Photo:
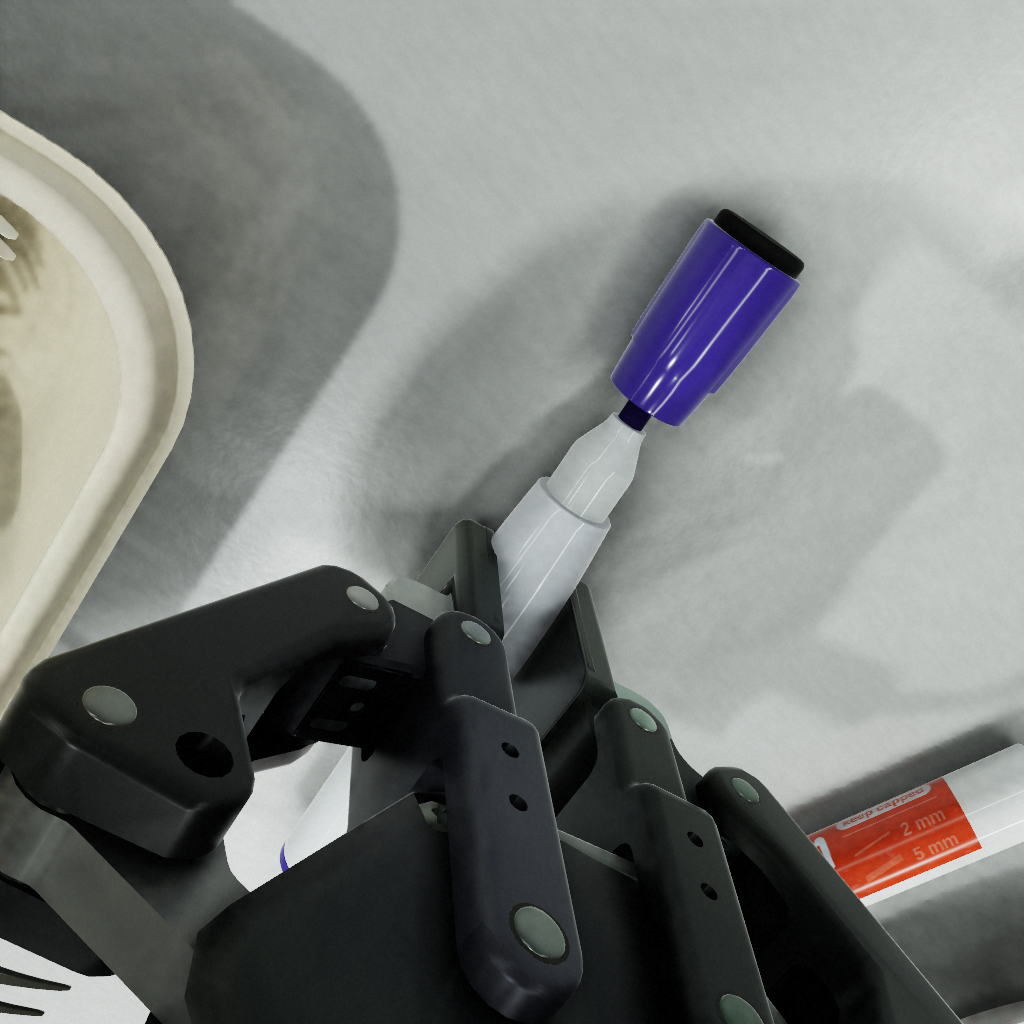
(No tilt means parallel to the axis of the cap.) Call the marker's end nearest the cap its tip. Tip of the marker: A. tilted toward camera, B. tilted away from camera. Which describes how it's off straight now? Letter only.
B

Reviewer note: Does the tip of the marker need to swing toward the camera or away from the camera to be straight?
The tip needs to swing 1.6° toward the camera.

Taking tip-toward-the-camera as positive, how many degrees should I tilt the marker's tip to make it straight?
1.6 degrees
